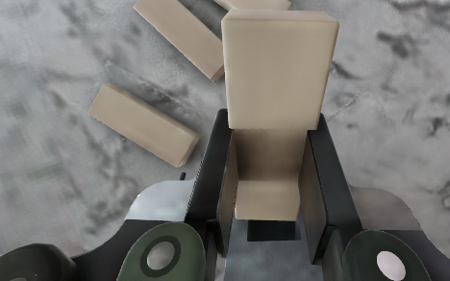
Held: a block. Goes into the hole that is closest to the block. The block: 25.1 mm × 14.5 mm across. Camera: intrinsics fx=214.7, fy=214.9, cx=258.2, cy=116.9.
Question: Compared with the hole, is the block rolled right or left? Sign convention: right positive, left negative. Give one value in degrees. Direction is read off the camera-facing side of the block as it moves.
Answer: -1

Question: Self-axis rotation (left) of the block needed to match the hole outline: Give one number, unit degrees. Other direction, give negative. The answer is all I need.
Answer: -1

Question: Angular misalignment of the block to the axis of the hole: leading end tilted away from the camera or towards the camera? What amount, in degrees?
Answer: away, 4°

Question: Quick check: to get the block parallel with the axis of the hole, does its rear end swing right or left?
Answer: left

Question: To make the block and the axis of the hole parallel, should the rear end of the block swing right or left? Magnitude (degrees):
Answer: left, 4°

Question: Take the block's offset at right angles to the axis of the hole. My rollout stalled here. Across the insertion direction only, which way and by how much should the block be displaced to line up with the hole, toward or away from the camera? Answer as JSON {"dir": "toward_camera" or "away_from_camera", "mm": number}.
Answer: {"dir": "away_from_camera", "mm": 5.1}

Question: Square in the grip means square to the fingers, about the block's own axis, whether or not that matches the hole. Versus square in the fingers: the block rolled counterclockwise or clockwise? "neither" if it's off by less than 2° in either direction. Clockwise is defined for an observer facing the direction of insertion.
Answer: neither

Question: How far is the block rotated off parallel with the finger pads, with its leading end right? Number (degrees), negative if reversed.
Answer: 0

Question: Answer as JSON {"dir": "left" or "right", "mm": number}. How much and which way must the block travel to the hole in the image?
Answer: {"dir": "right", "mm": 3.1}

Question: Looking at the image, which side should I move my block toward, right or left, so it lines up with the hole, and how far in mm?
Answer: Right, 3.1 mm

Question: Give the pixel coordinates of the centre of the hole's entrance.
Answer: [273, 225]

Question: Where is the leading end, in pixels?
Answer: [265, 204]

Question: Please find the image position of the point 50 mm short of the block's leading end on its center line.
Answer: [272, 106]

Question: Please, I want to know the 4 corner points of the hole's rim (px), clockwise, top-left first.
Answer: [248, 212], [296, 211], [301, 240], [247, 241]

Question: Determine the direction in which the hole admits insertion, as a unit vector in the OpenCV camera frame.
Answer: [0.05, 0.86, 0.51]

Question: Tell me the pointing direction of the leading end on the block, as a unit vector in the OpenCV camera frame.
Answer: [-0.02, 0.82, 0.57]

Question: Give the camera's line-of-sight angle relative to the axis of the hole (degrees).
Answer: 32°

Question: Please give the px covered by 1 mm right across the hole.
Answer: 2.0

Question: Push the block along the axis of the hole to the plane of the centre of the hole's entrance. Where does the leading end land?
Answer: [267, 235]

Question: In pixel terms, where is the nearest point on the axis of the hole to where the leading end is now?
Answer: [272, 195]
